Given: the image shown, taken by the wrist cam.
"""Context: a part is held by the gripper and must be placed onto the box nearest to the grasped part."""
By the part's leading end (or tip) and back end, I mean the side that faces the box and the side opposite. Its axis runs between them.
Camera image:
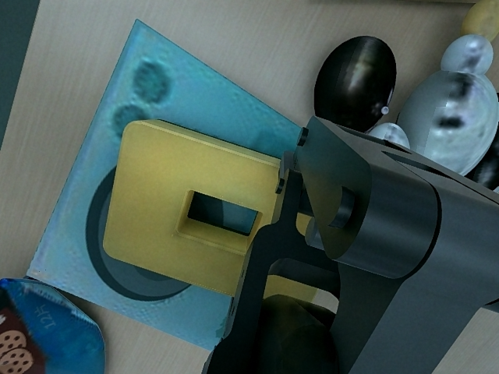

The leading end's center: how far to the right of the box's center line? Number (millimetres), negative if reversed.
11.5

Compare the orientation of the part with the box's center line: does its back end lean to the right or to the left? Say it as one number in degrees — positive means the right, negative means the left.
-6

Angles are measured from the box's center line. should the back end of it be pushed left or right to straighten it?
right

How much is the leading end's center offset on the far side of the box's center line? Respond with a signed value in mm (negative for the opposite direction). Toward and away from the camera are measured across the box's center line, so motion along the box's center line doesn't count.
-17.5

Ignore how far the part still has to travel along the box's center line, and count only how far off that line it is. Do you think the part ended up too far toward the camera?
Yes

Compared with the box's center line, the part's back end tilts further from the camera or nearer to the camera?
nearer

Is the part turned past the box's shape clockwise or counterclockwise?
counterclockwise

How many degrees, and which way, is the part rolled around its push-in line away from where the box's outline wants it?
12° counterclockwise.
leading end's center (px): (228, 208)
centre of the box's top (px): (204, 229)
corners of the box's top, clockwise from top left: (134, 19), (392, 179), (251, 367), (21, 278)
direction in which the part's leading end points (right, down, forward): [0.03, -0.27, 0.96]
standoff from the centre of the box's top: 9.3 mm
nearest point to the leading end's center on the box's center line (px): (203, 237)
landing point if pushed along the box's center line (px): (228, 201)
